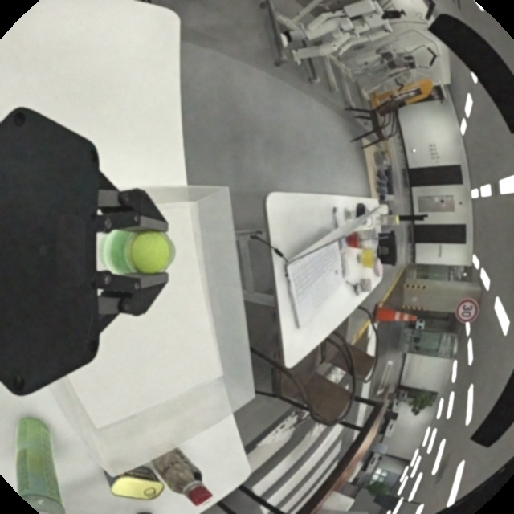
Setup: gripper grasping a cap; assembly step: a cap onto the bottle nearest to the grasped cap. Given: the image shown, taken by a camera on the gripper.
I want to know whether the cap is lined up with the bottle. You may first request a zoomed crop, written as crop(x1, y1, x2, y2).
crop(100, 200, 220, 320)
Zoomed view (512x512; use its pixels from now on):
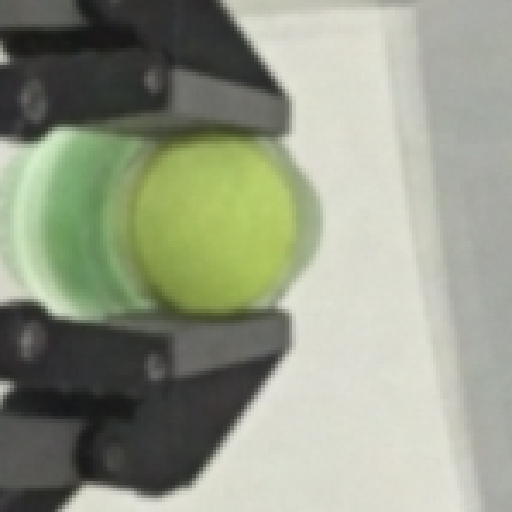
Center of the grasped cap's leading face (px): (193, 224)
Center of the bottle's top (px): (260, 223)
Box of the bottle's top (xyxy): [193, 153, 323, 293]
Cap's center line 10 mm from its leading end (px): (212, 224)
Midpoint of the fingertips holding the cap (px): (222, 224)
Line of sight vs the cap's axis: 18 degrees
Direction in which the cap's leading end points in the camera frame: [-0.71, -0.01, 0.70]
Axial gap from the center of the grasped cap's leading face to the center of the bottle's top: 5 mm
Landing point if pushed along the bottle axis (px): (185, 224)
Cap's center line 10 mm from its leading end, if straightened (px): (212, 225)
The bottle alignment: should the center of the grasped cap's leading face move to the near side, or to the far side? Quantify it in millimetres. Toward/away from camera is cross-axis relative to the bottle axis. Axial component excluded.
14 mm to the far side
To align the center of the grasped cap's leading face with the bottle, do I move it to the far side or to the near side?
Far side
